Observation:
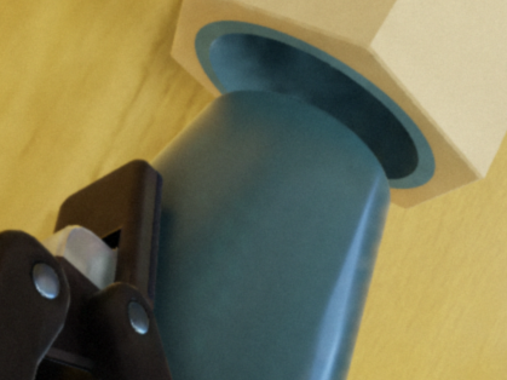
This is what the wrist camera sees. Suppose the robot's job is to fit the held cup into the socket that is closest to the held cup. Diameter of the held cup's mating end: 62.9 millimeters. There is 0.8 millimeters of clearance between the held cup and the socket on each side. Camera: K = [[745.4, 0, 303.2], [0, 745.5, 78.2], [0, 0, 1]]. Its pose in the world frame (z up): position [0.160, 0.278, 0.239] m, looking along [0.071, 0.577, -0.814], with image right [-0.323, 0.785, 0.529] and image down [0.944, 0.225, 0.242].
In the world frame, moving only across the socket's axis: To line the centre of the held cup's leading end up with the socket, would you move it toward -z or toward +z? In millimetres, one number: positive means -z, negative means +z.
2.1

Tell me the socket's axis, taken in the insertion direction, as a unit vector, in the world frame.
[-0.86, 0.44, -0.25]

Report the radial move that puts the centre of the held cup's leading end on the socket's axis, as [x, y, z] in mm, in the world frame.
[-0.8, -2.8, -2.1]

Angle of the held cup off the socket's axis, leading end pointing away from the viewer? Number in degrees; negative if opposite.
15

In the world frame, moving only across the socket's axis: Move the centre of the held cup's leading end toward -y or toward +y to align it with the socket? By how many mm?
2.8 mm -y

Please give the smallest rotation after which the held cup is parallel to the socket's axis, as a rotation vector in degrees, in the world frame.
[4, 12, 8]

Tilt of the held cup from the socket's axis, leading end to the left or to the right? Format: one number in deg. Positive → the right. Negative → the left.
-1
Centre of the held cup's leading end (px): (294, 162)
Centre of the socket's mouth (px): (309, 111)
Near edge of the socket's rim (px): (335, 67)
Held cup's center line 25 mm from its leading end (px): (251, 237)
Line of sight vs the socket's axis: 69°
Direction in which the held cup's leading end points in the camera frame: [0.41, -0.67, 0.62]
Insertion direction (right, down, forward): [0.49, -0.78, 0.39]
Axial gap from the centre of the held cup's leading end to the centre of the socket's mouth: 14.5 mm
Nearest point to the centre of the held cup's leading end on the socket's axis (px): (282, 155)
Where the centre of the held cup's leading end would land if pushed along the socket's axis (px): (320, 118)
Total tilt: 15°
